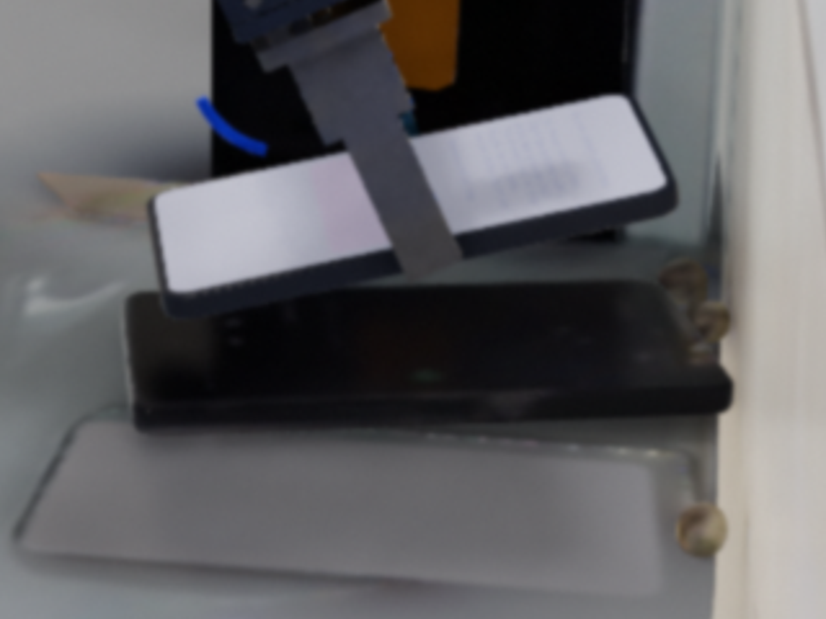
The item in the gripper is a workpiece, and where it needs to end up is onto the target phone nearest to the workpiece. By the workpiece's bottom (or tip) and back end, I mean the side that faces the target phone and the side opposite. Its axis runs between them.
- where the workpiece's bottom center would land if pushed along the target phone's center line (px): (406, 337)
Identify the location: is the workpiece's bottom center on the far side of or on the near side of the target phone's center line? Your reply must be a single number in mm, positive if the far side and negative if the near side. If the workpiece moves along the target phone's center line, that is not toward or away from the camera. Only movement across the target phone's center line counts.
0
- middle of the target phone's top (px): (420, 337)
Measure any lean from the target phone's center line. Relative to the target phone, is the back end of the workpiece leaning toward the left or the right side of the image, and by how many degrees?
Toward the left side, 11.5 degrees
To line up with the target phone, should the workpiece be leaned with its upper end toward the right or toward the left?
Its upper end should be leaned toward the right.
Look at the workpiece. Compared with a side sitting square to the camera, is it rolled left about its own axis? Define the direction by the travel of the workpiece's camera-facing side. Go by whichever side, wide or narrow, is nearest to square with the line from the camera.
no
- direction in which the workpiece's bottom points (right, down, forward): [0.18, 0.91, 0.37]
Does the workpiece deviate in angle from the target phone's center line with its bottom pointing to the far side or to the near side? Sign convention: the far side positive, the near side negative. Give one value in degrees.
1.5
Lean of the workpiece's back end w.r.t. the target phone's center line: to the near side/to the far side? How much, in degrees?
1.5 degrees to the near side
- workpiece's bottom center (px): (409, 214)
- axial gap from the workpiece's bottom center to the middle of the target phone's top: 40 mm
